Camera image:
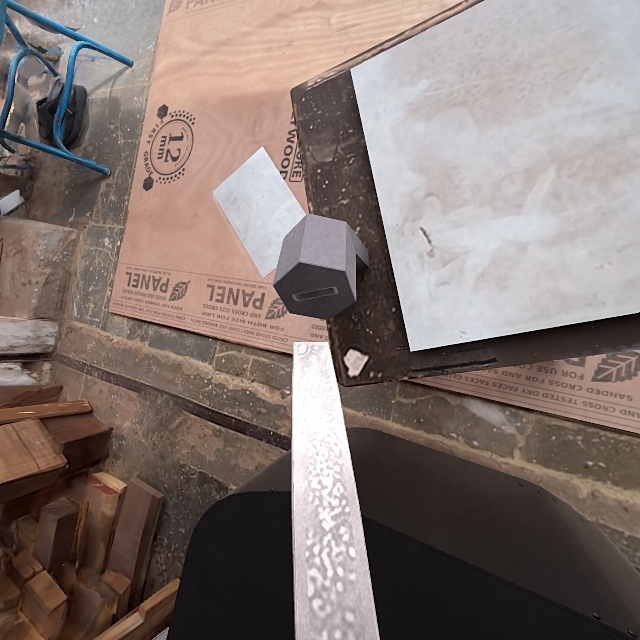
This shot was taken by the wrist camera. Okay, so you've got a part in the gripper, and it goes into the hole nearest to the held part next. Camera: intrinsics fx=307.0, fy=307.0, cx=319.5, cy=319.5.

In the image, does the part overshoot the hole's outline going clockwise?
Yes.
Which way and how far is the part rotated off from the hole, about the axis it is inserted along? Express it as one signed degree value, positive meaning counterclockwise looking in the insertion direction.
-27°
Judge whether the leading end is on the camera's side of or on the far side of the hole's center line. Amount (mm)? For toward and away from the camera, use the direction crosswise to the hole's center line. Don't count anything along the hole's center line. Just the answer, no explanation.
6.4 mm to the far side
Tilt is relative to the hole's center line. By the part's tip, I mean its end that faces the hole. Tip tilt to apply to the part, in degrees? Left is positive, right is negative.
-10°
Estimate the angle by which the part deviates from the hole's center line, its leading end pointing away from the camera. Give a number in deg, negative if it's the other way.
-1
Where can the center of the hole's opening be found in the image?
(314, 294)
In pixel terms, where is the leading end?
(310, 343)
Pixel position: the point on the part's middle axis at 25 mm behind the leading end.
(314, 384)
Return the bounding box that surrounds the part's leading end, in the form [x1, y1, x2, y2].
[292, 341, 328, 344]
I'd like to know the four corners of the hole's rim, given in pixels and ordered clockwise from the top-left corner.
(294, 294), (333, 287), (335, 293), (297, 300)
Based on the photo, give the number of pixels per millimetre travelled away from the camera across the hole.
1.2
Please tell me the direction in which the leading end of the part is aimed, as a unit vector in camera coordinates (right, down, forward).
[-0.10, -0.79, 0.61]
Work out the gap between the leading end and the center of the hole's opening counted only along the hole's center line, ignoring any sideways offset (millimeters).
31.8
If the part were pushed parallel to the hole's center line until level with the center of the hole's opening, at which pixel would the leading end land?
(315, 301)
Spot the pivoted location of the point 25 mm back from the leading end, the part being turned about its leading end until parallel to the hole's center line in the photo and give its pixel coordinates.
(306, 384)
